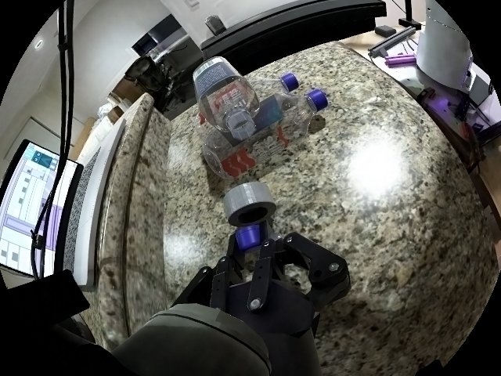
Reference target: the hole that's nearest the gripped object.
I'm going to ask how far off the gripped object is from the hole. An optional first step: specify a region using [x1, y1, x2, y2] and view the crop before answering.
[190, 180, 290, 280]
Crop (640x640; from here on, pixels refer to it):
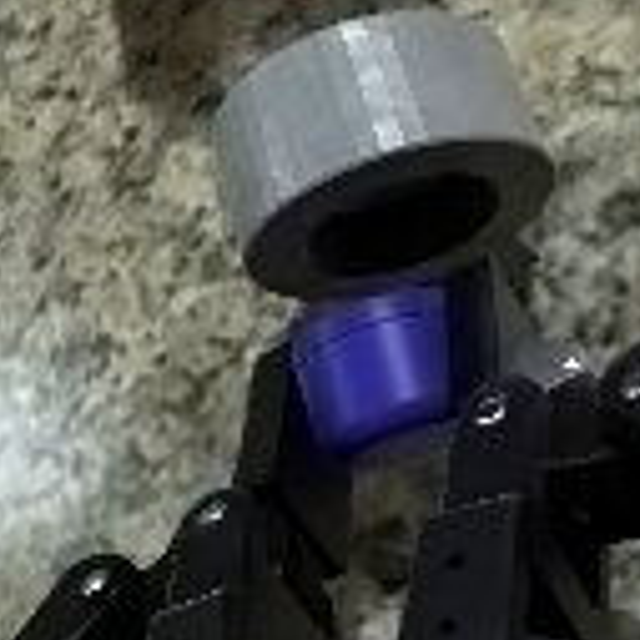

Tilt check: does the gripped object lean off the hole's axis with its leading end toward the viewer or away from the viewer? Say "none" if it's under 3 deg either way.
none

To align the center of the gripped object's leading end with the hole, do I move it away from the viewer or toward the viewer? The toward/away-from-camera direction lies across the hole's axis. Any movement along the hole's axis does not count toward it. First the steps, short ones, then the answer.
Leading end at (378, 328), hole at (403, 228)
Gap along the axis ≈ 10.1 mm
Pushed straight in, it lands at (361, 273)
Its miss has a component of 30.2 px away from the viewer
Scale that way ≈ 2.46 px/mm
Offset = 30.2 / 2.46 = 12.3 mm
So: toward

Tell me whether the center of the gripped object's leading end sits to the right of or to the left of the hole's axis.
left

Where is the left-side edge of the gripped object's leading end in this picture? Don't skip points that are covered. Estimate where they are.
(292, 355)

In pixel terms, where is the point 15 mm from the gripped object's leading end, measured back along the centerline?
(406, 413)

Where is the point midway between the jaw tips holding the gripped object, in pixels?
(400, 355)

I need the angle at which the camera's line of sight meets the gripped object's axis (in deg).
70

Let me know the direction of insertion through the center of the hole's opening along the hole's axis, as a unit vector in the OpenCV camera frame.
[-0.29, -0.79, 0.54]

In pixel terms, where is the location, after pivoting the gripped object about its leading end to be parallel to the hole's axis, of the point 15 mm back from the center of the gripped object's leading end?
(406, 413)

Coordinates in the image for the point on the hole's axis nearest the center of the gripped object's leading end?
(423, 285)

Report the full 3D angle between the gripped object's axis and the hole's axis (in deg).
0
